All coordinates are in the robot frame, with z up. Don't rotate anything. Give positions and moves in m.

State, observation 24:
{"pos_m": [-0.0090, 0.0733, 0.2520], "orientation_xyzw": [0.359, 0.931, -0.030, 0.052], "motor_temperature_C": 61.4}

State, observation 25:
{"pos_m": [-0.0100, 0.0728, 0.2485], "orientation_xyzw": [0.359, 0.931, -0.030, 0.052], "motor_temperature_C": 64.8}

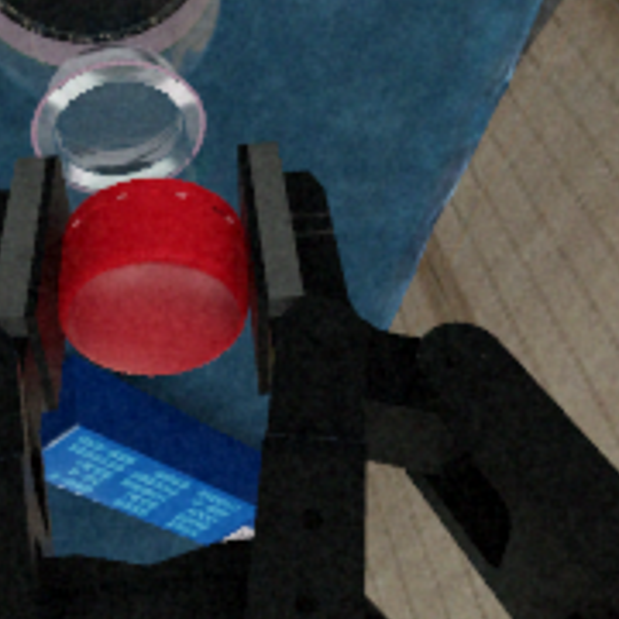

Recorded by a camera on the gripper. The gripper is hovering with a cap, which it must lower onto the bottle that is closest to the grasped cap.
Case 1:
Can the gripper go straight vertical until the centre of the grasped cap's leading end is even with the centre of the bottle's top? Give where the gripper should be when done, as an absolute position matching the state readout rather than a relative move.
[-0.0100, 0.0728, 0.2345]
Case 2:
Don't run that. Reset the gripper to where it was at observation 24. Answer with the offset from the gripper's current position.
[0.0010, 0.0005, 0.0035]
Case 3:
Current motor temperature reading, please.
64.8 C
